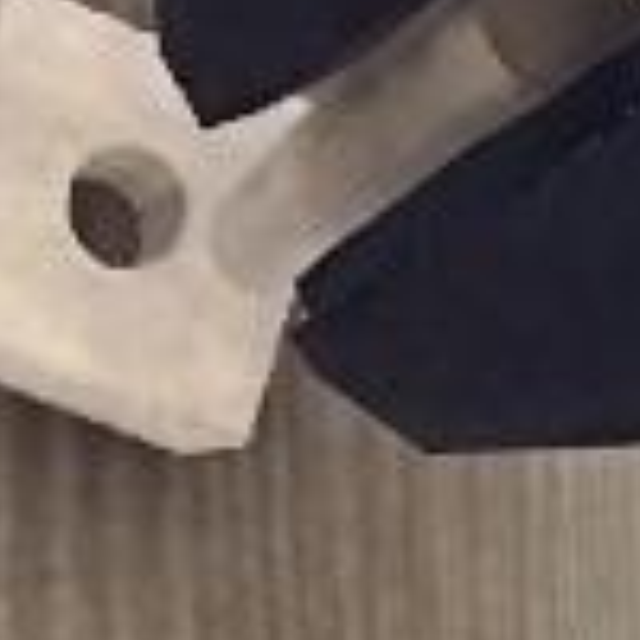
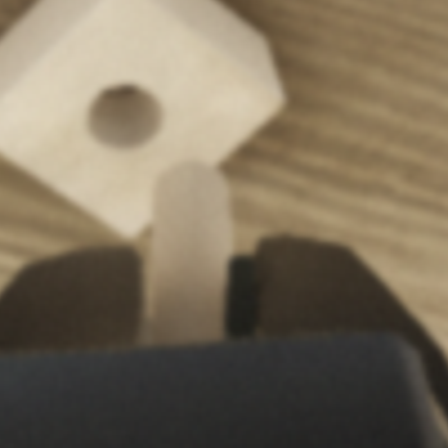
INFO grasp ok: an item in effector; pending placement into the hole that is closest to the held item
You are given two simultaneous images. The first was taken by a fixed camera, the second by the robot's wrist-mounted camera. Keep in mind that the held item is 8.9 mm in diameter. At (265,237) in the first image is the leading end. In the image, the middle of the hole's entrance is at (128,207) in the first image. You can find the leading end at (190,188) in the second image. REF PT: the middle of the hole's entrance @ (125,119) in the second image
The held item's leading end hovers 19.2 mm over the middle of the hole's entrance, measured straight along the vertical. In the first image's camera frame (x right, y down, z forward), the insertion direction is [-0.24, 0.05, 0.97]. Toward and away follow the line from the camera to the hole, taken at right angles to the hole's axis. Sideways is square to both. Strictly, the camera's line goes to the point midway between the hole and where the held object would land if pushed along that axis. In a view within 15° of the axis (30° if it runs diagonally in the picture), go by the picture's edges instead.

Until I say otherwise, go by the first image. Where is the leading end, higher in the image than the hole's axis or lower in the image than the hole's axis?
Lower

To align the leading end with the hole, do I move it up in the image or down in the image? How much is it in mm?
Up, 6.7 mm

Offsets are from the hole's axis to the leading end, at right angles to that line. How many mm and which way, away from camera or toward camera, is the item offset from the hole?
1.6 mm away from the camera.

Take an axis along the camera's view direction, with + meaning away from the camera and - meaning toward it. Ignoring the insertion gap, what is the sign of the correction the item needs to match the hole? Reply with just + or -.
-
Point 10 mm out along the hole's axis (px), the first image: (164,184)
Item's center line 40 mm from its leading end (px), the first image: (506,50)
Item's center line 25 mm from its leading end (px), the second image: (193,328)
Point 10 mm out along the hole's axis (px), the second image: (130,162)
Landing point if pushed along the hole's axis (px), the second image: (175,103)
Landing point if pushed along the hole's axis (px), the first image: (185,272)

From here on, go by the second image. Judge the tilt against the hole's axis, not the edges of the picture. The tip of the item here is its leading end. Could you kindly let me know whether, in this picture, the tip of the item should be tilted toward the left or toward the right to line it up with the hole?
The tip should be tilted toward the left.

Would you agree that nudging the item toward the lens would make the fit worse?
Yes

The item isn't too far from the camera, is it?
No, it isn't.
